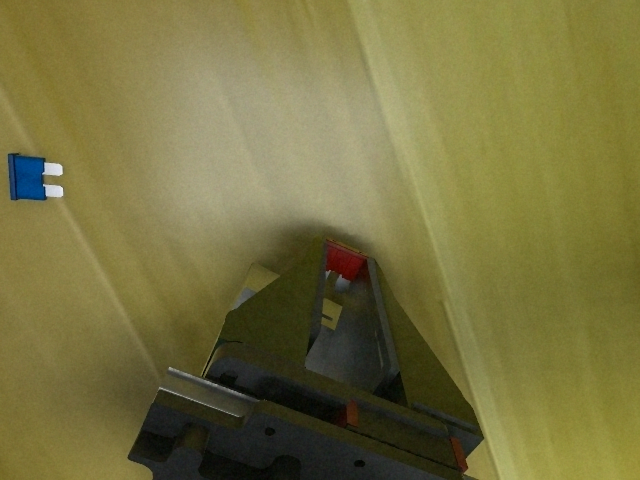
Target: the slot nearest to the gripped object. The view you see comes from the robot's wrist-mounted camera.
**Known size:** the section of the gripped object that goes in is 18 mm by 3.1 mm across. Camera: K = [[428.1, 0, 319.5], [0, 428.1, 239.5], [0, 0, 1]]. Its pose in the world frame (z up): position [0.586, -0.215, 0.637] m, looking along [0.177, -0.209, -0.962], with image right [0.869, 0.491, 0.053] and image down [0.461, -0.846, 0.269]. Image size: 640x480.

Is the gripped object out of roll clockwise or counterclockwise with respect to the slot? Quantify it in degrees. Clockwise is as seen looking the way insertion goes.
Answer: 2° clockwise
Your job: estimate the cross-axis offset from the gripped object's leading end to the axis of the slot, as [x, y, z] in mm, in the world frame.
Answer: [0.5, 0.0, -1.6]
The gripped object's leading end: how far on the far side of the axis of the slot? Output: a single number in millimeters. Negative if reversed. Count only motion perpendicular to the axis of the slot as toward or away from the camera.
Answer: -1.7
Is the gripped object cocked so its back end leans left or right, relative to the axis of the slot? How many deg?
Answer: 5° left
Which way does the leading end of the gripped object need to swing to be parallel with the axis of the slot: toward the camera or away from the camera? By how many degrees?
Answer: 1° toward
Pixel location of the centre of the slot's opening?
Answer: (314, 310)
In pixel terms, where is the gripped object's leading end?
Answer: (327, 288)
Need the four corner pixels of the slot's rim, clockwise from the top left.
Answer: (294, 299), (333, 318), (334, 322), (294, 303)
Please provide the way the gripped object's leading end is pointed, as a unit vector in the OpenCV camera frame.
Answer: [-0.41, 0.89, 0.22]
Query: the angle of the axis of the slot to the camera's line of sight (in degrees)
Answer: 69
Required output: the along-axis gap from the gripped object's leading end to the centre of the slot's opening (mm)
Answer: 12.2
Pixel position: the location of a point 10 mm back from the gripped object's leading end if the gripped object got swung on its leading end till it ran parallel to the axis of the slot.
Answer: (339, 268)
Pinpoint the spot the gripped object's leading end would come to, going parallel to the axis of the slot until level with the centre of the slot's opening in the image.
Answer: (313, 312)
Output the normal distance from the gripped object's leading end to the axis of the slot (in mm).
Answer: 1.7
